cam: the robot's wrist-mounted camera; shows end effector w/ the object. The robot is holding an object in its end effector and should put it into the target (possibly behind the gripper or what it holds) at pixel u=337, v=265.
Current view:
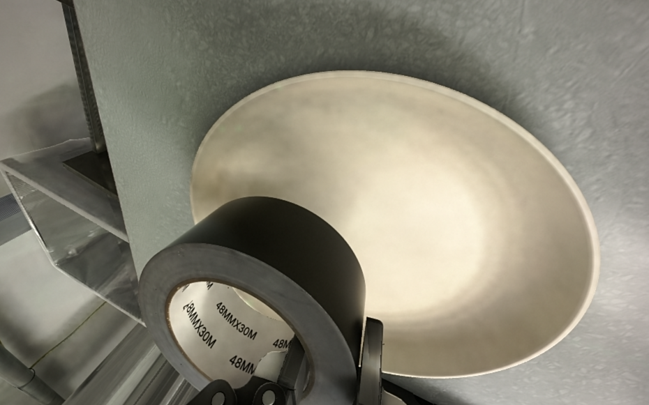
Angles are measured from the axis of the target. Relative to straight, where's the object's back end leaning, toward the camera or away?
It's leaning toward the camera.

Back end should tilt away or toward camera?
away

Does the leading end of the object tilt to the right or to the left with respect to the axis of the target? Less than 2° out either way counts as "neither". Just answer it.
neither

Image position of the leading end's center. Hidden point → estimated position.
x=274, y=277

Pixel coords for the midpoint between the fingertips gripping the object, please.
x=341, y=324

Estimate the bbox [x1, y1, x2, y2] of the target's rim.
[193, 77, 590, 375]

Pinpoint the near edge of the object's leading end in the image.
x=300, y=204

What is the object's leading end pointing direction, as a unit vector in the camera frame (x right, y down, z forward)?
[0.32, -0.35, 0.88]

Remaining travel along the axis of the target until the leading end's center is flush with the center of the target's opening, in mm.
26.6 mm

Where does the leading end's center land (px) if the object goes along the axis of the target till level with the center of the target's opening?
x=289, y=249

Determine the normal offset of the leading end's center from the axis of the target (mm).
36.4 mm
